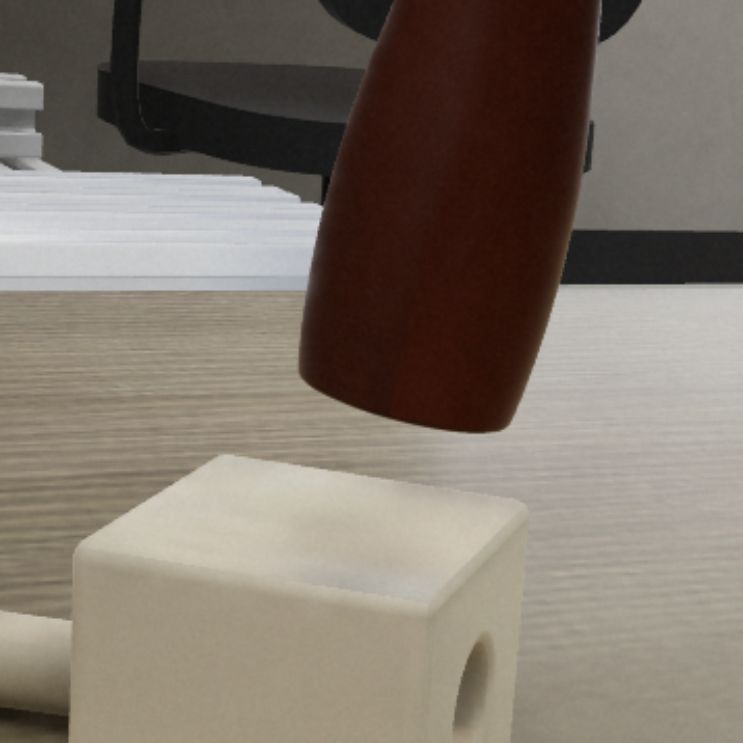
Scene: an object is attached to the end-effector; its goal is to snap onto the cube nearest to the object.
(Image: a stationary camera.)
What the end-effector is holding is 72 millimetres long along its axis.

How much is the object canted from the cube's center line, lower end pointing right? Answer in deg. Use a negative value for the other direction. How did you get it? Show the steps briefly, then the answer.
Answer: Lower end at x=403, y=402
20 mm back along its center line: x=464, y=159
If it were straight, that would be at x=421, y=152
The difference has a component of 43.6 px right
At about 13.12 px/mm, that's 43.6 / 13.12 = 3.3 mm
Its back end leans asin(3.3 / 20) = 9° that way, so its lower end points left
Answer: -9

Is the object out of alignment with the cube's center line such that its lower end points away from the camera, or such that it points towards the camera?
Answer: towards

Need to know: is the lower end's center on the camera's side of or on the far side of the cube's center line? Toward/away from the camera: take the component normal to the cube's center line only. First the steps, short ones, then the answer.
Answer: Lower end at x=403, y=402, cube at x=317, y=515
Gap along the axis ≈ 11.4 mm
Pushed straight on, it lands at x=394, y=538
Its miss has a component of 17.1 px towards the camera
Scale that way ≈ 3.5 px/mm
Offset = 17.1 / 3.5 = 4.9 mm
Answer: camera's side

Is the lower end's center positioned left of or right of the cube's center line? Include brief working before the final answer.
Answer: Lower end at x=403, y=402, cube at x=317, y=515
Gap along the axis ≈ 11.4 mm
Pushed straight on, it lands at x=394, y=538
Its miss has a component of 78.2 px right
Scale that way ≈ 12.51 px/mm
Offset = 78.2 / 12.51 = 6.3 mm
Answer: right
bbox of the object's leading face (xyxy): [294, 368, 510, 437]
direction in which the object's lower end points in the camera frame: [-0.28, 0.93, 0.22]
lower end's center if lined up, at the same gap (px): x=325, y=382
